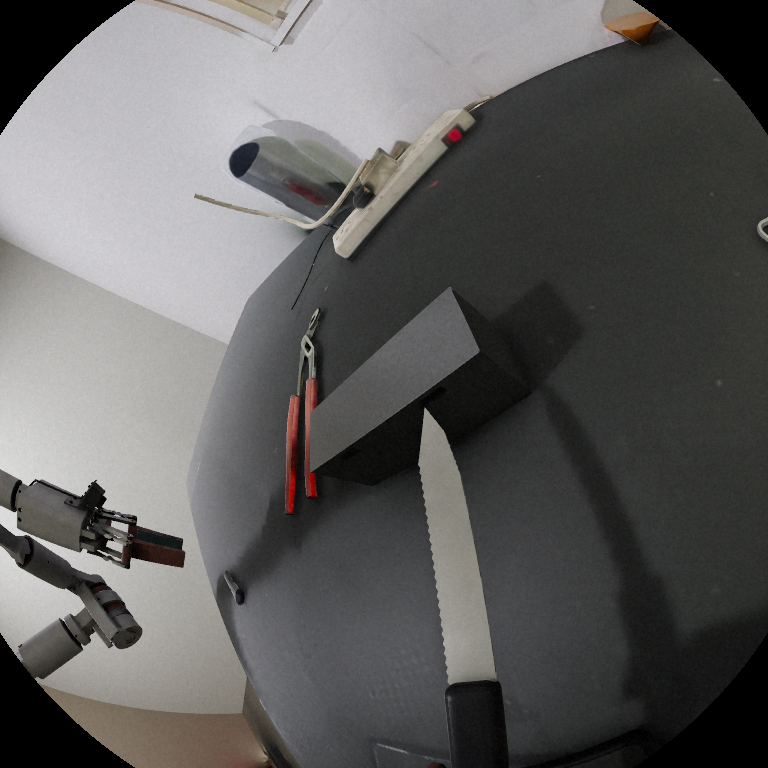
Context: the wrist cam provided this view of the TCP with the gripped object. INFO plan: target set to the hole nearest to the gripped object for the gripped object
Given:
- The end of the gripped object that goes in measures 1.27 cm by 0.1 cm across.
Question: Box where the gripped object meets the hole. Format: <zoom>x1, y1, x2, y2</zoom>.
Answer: <zoom>340, 360, 500, 520</zoom>
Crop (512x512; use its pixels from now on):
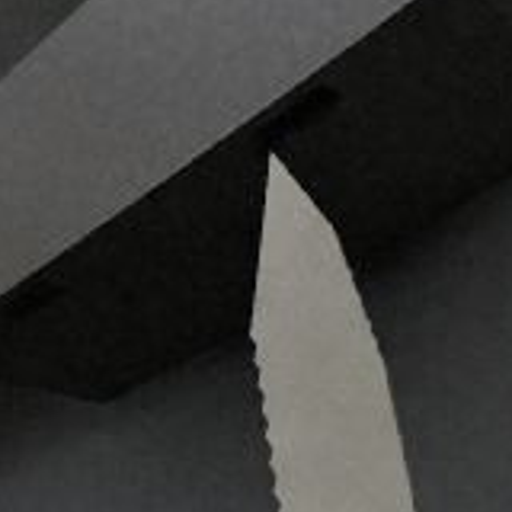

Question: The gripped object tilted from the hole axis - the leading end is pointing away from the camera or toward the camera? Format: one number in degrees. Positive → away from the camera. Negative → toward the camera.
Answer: +4

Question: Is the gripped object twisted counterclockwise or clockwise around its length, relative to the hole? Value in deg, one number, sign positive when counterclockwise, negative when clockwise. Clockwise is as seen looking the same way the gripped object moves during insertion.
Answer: -15

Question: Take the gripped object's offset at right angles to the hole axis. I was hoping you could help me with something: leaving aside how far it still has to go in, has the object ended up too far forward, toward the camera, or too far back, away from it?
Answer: forward

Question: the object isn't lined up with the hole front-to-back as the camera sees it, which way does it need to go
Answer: back, away from the camera

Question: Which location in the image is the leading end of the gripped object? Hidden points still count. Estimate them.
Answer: [273, 152]

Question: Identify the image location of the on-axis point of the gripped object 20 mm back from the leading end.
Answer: [298, 280]

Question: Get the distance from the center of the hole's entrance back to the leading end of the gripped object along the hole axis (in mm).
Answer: 6.2 mm

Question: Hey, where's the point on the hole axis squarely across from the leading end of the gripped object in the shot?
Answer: [298, 161]

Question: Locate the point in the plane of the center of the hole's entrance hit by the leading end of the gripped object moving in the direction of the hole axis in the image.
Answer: [264, 116]
